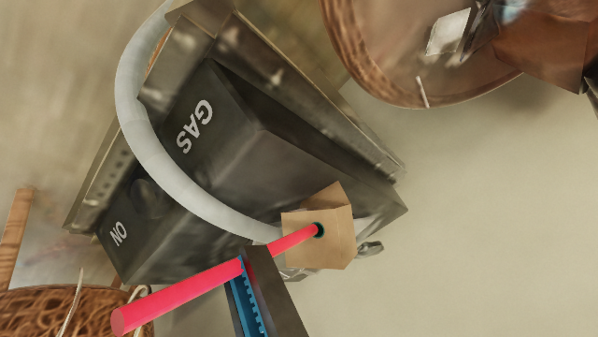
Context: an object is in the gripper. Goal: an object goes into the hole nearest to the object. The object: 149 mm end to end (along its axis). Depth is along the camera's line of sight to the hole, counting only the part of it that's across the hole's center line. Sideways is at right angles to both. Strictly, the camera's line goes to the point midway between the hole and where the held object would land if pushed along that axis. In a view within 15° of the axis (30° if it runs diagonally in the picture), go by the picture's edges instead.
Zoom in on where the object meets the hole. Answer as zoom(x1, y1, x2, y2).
zoom(260, 180, 360, 280)
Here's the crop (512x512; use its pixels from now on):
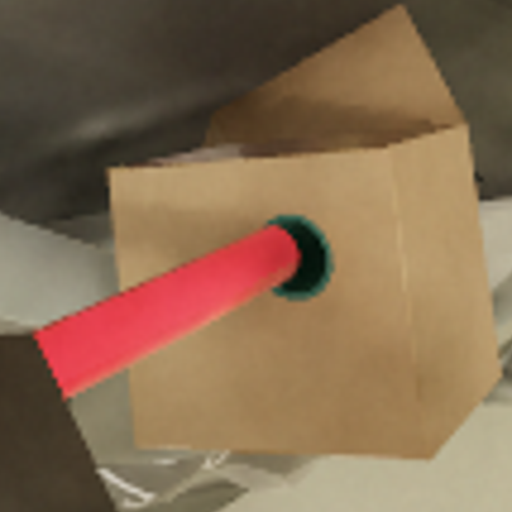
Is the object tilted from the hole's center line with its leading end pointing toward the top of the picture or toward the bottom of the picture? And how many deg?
1° up
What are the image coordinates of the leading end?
(272, 254)
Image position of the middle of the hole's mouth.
(292, 257)
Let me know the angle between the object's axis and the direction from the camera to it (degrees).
26
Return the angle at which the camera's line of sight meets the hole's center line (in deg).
25
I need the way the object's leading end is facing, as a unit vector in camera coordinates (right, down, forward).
[0.45, 0.06, 0.89]
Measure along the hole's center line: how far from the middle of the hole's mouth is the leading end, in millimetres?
2.8 mm
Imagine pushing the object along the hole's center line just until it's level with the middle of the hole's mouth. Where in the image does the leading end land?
(278, 252)
